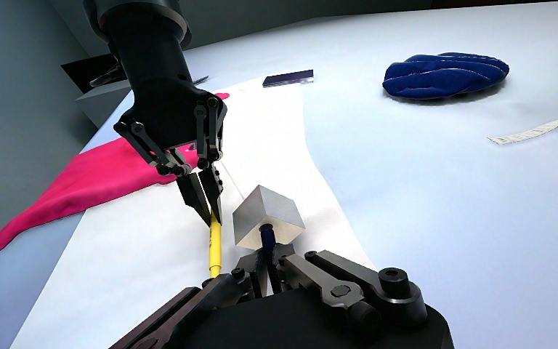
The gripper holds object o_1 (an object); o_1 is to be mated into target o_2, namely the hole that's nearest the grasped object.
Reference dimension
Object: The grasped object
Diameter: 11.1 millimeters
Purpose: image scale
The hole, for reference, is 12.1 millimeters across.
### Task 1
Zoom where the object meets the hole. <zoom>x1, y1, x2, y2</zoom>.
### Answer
<zoom>230, 200, 330, 300</zoom>
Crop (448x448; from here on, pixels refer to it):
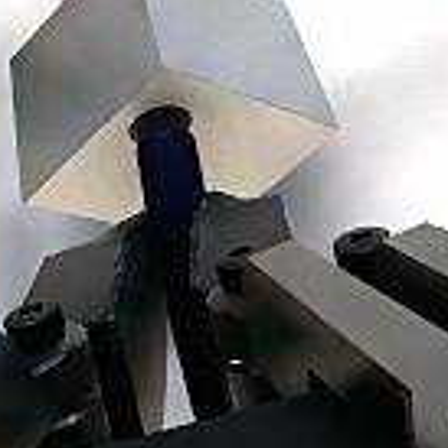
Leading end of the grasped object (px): (164, 139)
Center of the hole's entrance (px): (160, 126)
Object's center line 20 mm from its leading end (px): (185, 254)
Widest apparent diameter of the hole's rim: 65 px
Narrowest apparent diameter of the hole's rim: 38 px
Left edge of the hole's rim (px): (128, 134)
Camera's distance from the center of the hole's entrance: 16.7 cm
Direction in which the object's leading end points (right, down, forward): [-0.21, -0.85, 0.49]
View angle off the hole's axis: 55°
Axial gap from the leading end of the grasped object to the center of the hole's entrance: 4 mm
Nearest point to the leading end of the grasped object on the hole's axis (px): (164, 143)
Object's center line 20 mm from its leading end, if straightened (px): (188, 239)
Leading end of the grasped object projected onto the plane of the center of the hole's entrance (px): (160, 121)
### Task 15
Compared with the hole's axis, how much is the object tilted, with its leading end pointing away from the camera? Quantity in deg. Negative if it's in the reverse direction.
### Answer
-20
